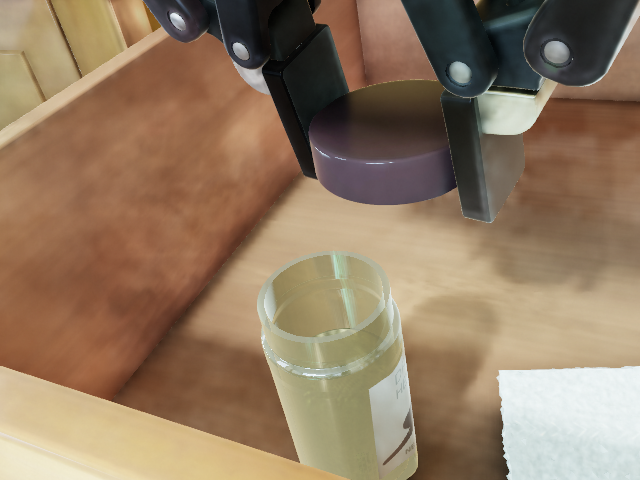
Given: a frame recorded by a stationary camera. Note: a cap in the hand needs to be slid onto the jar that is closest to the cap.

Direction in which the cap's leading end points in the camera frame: [0.17, 0.79, 0.58]

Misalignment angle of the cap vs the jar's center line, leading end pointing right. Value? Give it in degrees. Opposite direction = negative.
0
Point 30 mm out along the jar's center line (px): (303, 207)

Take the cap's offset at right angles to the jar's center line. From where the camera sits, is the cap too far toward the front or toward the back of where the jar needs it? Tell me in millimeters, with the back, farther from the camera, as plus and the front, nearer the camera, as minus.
+7.9 mm

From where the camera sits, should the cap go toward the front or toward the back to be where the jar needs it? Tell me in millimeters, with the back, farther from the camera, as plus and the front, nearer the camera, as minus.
-7.9 mm
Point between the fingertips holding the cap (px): (408, 179)

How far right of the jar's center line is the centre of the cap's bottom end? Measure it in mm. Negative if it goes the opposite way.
26.4

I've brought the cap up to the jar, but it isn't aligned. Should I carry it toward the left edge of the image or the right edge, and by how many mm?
The left edge, 26.4 mm
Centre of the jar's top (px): (322, 292)
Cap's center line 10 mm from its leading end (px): (395, 123)
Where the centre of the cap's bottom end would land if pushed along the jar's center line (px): (410, 260)
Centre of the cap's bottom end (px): (399, 157)

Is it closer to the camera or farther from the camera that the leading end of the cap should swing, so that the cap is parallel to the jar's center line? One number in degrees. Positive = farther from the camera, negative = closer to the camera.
2

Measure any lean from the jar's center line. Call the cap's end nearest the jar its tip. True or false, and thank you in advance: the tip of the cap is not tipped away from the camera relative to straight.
True
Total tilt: 2 degrees
